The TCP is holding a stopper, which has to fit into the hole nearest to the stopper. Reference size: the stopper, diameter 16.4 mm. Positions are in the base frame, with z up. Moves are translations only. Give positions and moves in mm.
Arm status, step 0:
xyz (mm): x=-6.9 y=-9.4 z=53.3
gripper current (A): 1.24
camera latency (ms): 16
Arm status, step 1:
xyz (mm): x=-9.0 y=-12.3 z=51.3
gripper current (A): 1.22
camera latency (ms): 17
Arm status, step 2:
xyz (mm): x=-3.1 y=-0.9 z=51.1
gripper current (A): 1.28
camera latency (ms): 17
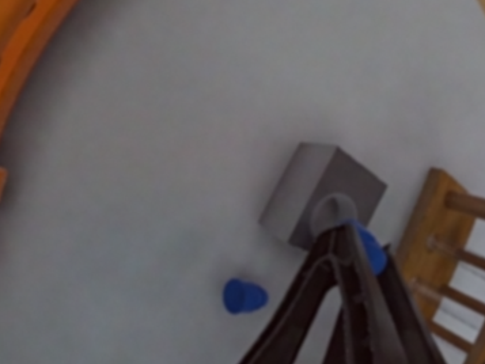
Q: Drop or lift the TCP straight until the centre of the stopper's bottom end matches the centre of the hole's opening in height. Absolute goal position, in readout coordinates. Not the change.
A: x=-3.1 y=-0.9 z=36.8
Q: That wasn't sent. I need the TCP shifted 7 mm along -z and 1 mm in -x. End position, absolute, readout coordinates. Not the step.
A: x=-4.1 y=-0.9 z=44.1
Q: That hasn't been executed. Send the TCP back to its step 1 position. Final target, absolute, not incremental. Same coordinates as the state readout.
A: x=-9.0 y=-12.3 z=51.3
